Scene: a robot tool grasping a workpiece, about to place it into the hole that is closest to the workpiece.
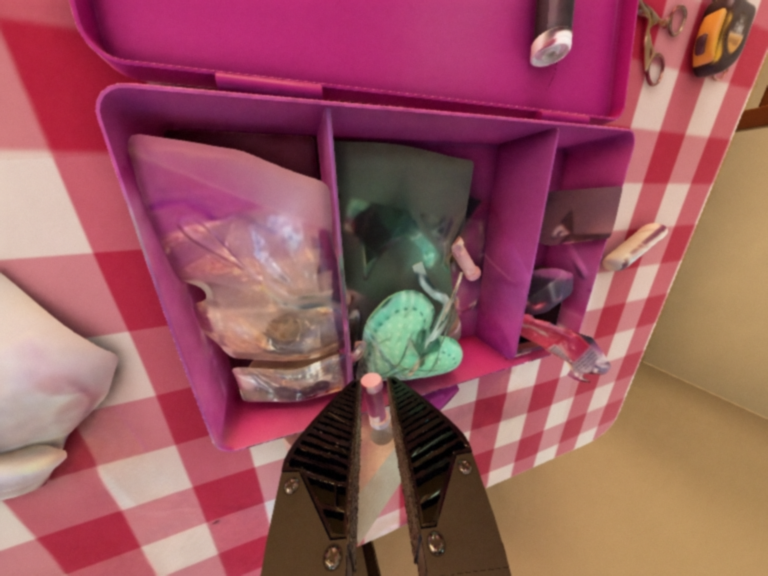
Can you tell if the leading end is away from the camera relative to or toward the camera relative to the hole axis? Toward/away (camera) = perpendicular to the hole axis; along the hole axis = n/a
toward

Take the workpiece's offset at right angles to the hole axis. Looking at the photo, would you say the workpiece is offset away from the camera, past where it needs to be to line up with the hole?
No

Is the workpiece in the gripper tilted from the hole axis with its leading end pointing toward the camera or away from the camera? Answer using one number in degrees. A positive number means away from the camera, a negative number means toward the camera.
-1
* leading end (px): [380, 421]
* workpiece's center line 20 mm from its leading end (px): [376, 396]
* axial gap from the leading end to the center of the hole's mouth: 1.64 cm
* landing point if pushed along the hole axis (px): [383, 440]
